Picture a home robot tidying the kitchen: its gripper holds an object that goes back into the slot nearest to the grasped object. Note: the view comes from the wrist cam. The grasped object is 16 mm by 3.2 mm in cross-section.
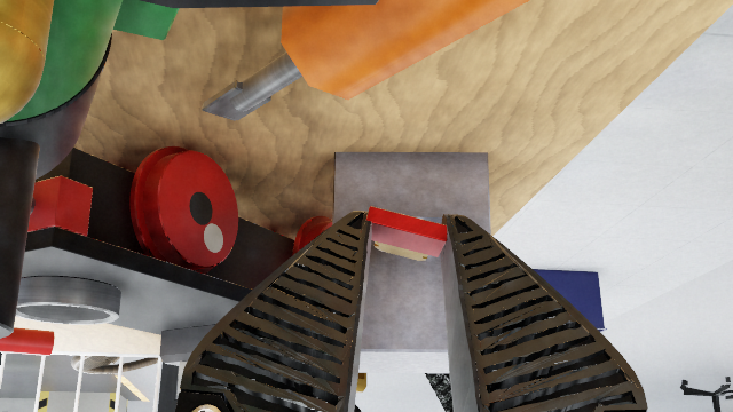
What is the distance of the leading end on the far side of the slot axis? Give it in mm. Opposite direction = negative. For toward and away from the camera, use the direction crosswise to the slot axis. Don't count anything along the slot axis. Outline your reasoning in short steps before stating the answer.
Leading end at (400, 250), slot at (407, 227)
Gap along the axis ≈ 9.7 mm
Pushed straight in, it lands at (399, 262)
Its miss has a component of 35.7 px closer to the camera
Scale that way ≈ 4.07 px/mm
Offset = 35.7 / 4.07 = 8.8 mm
Answer: -8.8
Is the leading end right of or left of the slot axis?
Left
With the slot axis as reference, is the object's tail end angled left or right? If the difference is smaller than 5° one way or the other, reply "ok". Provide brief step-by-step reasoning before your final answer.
Leading end at (400, 250)
20 mm back along its center line: (405, 232)
If it were straight, that would be at (402, 223)
The difference has a component of 3.8 px right
At about 4.99 px/mm, that's 3.8 / 4.99 = 0.8 mm
Its tail end leans asin(0.8 / 20) = 2° that way, so its leading end points left
Answer: ok
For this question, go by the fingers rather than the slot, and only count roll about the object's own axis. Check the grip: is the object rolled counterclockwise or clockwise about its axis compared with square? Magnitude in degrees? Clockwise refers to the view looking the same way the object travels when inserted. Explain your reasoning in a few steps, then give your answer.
Across its leading end, its midline runs from (377, 244) to (424, 256)
Square in the fingers, that would run from (376, 249) to (425, 251)
So it's rolled about 13° clockwise
Answer: Clockwise, 13°
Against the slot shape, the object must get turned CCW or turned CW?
CCW
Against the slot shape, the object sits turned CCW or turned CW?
CW
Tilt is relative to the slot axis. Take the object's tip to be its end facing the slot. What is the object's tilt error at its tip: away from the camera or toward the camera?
The tip is off by 5° away from the camera.
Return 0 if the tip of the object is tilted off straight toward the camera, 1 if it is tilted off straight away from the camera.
1
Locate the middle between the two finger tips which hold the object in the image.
(407, 223)
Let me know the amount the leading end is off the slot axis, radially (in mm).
8.8 mm
